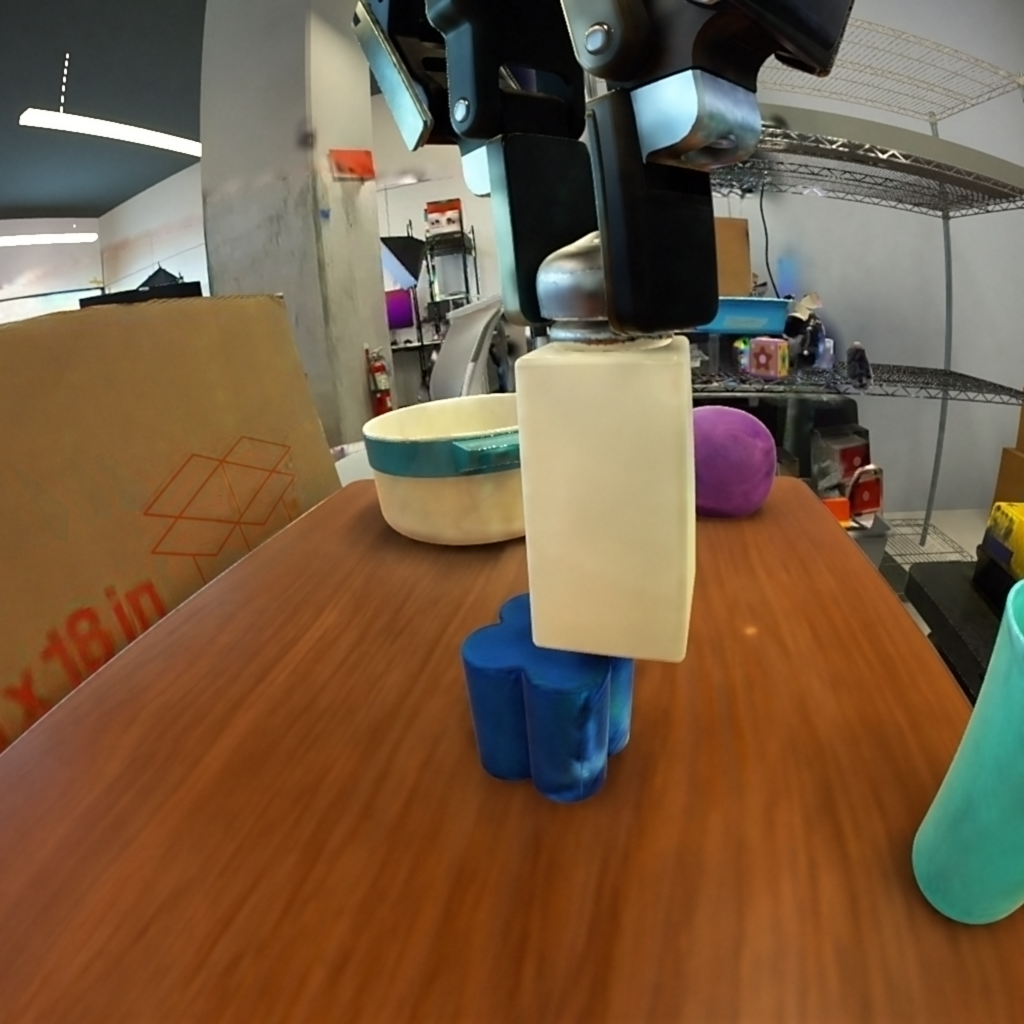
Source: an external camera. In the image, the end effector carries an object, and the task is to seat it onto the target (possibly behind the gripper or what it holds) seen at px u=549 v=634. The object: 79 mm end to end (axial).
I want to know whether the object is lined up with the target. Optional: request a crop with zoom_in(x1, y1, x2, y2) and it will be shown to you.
zoom_in(360, 200, 920, 760)
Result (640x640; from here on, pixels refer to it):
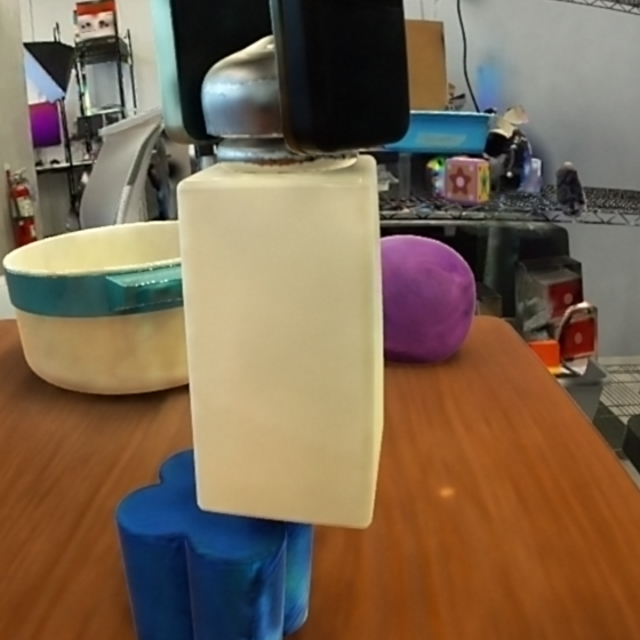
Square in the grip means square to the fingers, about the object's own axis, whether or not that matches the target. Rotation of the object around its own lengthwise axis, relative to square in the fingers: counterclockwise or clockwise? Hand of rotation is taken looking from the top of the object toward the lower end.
counterclockwise
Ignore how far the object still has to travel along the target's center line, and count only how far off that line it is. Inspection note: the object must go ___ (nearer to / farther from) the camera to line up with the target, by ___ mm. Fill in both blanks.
Farther from, 3.0 mm
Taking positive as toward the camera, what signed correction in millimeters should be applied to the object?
-3.0 mm
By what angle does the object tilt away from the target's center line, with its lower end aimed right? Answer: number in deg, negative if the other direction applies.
1
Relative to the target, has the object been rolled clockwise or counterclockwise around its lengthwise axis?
counterclockwise
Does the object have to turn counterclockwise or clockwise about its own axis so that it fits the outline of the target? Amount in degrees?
clockwise, 11 degrees
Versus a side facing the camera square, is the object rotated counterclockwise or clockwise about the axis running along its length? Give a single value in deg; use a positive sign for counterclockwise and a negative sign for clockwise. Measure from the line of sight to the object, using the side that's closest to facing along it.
-10
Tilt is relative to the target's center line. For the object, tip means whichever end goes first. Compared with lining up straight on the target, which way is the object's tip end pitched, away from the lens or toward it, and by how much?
Away from the lens, 4°
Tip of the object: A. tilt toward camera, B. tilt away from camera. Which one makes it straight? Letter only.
A
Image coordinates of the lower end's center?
(298, 466)
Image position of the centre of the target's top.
(216, 496)
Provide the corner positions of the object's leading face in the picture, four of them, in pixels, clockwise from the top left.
(243, 415), (382, 426), (370, 533), (196, 512)
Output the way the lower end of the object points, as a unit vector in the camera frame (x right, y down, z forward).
[0.11, 0.90, 0.43]
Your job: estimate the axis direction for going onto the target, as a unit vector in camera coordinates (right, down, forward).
[0.08, 0.93, 0.36]
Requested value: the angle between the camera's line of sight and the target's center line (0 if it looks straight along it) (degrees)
55 degrees
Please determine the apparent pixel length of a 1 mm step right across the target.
4.7
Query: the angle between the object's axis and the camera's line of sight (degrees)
53 degrees
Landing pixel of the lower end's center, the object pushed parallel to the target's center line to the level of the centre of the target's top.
(297, 502)
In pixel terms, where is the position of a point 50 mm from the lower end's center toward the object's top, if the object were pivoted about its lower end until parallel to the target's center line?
(295, 211)
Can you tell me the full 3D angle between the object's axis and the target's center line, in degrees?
4 degrees
